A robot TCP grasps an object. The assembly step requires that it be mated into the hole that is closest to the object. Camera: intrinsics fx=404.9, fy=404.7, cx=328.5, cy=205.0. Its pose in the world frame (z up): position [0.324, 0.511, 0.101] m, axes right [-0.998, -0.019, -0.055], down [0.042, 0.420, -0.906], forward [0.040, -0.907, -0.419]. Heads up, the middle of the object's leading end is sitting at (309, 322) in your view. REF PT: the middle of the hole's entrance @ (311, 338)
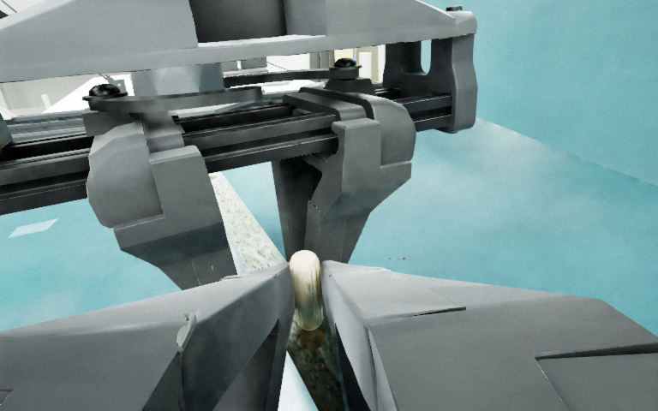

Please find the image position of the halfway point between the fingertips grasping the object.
(306, 264)

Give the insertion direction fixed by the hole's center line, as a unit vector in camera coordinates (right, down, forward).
[0.05, 0.91, 0.42]

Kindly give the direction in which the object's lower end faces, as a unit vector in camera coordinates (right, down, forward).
[0.04, 0.85, 0.52]

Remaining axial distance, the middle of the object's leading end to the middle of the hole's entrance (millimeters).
1.3 mm

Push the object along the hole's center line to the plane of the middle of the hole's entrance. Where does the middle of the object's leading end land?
(310, 326)

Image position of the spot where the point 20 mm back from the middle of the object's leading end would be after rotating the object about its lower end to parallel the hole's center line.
(304, 265)

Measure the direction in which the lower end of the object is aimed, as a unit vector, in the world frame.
[0.02, -0.11, -0.99]

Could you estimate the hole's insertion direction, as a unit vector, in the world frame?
[0.00, 0.00, -1.00]

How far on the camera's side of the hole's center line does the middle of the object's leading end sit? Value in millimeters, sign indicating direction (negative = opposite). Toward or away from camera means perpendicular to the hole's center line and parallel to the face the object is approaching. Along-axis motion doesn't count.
-5.1

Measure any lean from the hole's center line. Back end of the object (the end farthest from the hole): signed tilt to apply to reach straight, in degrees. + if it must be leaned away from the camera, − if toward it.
7°

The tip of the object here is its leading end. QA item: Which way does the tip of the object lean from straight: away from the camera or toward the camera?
The tip leans 7° away from the camera.

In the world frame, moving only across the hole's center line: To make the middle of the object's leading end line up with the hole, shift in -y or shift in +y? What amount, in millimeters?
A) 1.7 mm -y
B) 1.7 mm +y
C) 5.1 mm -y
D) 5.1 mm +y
D

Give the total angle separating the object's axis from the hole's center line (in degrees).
7 deg
